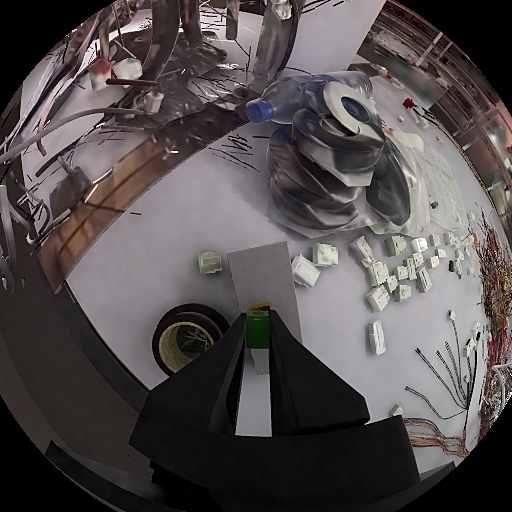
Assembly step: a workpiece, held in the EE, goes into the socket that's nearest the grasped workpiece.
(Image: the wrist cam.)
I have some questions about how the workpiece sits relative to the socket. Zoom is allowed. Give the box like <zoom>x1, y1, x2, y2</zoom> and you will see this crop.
<zoom>200, 250, 300, 350</zoom>
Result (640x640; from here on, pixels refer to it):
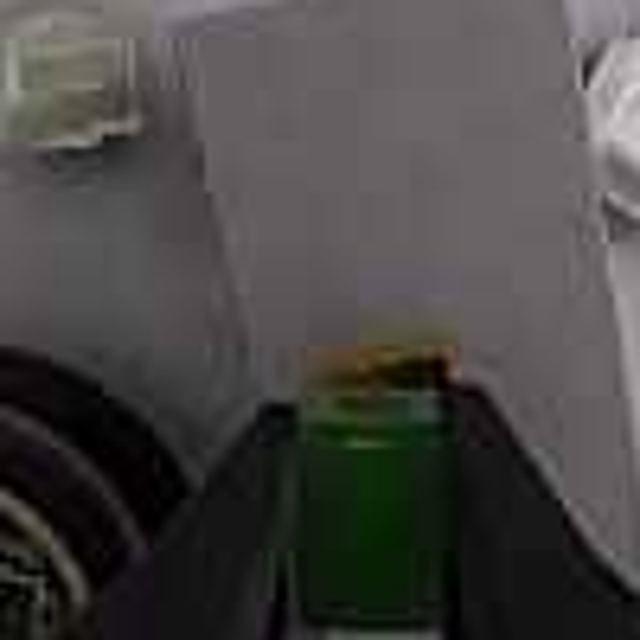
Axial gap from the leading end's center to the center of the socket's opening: 9.4 mm
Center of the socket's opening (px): (400, 461)
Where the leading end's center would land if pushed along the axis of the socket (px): (365, 441)
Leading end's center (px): (369, 486)
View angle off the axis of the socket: 28 degrees
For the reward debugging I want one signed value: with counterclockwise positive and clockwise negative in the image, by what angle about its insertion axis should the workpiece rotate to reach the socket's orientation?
11°
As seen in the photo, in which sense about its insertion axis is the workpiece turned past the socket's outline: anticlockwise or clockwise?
clockwise
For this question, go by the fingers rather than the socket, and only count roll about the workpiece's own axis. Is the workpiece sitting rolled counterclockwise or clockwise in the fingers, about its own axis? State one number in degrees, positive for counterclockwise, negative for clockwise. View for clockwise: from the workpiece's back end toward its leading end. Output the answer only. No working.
1
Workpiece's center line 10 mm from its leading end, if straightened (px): (374, 540)
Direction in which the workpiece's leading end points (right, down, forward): [0.03, -0.14, 0.99]
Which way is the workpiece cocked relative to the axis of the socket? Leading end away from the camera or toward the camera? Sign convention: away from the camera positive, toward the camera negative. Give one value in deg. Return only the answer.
1
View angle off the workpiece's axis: 28 degrees
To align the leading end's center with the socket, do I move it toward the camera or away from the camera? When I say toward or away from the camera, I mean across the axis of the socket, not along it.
Away
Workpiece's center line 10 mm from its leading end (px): (367, 539)
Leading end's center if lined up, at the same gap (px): (406, 506)
